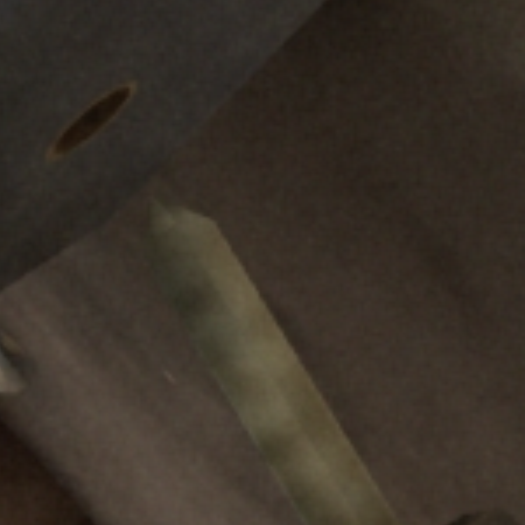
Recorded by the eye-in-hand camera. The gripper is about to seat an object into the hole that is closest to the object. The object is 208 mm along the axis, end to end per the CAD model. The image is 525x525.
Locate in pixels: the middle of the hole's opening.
(91, 121)

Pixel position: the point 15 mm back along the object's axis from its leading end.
(299, 438)

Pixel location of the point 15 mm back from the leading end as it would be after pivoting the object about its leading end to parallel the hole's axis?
(354, 418)

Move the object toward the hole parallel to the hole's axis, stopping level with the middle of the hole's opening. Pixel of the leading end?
(105, 144)

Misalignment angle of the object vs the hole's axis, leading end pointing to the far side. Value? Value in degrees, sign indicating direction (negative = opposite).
18

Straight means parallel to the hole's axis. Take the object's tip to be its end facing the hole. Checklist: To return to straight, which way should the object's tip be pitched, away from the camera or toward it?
The tip should be pitched 18° toward the camera.

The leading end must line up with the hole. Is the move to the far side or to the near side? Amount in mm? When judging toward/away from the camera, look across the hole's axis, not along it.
near side, 6 mm

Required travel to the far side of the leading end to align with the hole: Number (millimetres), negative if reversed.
-6
